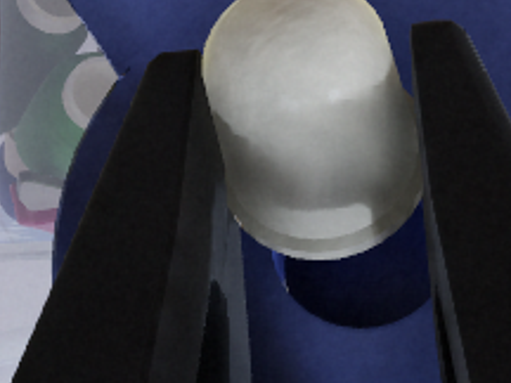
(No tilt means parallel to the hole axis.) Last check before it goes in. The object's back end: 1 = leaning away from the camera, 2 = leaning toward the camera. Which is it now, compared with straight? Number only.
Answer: 1
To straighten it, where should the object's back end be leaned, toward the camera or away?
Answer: It should be leaned toward the camera.
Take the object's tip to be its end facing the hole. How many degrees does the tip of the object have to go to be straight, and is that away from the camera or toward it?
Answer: 7°, away from the camera
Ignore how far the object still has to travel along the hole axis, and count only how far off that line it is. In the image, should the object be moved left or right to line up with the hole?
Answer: Right
